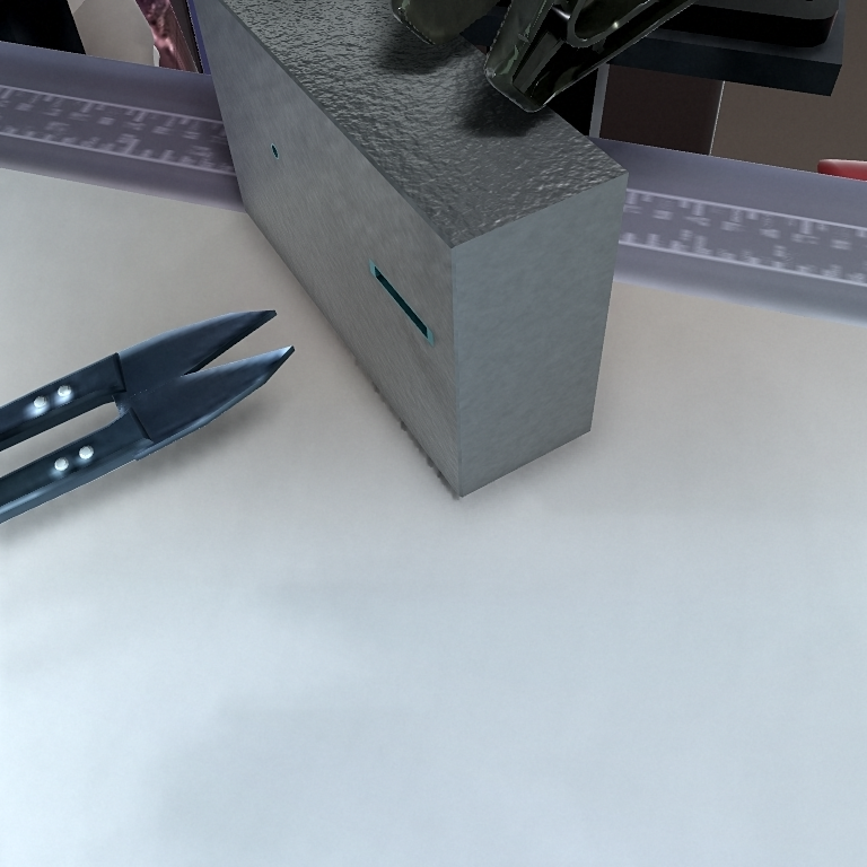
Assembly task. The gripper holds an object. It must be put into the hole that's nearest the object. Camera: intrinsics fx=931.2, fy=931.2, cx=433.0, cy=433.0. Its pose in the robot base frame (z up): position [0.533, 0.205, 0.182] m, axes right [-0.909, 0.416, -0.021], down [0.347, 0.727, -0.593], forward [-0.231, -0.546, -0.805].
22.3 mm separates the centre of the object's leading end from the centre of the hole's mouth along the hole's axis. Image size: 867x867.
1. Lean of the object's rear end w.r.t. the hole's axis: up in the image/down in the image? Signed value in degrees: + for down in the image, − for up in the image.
2
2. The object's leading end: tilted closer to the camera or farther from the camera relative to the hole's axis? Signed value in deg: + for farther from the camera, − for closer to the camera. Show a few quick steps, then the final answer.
If it were straight, the object would be seen about 79° from end-on
It's seen about 89° from end-on
Its rear end leans 89 - 79 = 10° farther from the camera, so its leading end points closer to the camera
=> -10
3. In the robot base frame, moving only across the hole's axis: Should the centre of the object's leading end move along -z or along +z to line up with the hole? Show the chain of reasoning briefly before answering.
Move down in the image ≈ 3.9 mm, along [-0.08, 0.74, -0.67]
Move farther from the camera ≈ -7.8 mm, along [0.07, -0.67, -0.74]
z: 3.9 × -0.67 + -7.8 × -0.74 = 3.2 mm
=> +z
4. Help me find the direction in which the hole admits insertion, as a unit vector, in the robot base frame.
[-0.99, -0.11, 0.00]
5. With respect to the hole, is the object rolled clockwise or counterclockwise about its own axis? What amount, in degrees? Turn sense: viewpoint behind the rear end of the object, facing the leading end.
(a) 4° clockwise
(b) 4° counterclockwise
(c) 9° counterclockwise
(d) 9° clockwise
d
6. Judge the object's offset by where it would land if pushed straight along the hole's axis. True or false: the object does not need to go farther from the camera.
True
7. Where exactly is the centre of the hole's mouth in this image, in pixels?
(400,301)
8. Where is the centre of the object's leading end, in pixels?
(285,329)
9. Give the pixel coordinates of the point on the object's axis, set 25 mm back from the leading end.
(170,384)
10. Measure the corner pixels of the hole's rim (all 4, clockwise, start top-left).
(374,265), (426,327), (427,339), (375,276)
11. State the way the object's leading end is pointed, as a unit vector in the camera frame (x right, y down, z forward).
[0.89, -0.45, 0.11]
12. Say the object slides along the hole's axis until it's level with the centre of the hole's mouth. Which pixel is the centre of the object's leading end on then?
(381,288)
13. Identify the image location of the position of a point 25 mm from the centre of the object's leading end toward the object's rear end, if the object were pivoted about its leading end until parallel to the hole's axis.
(168,380)
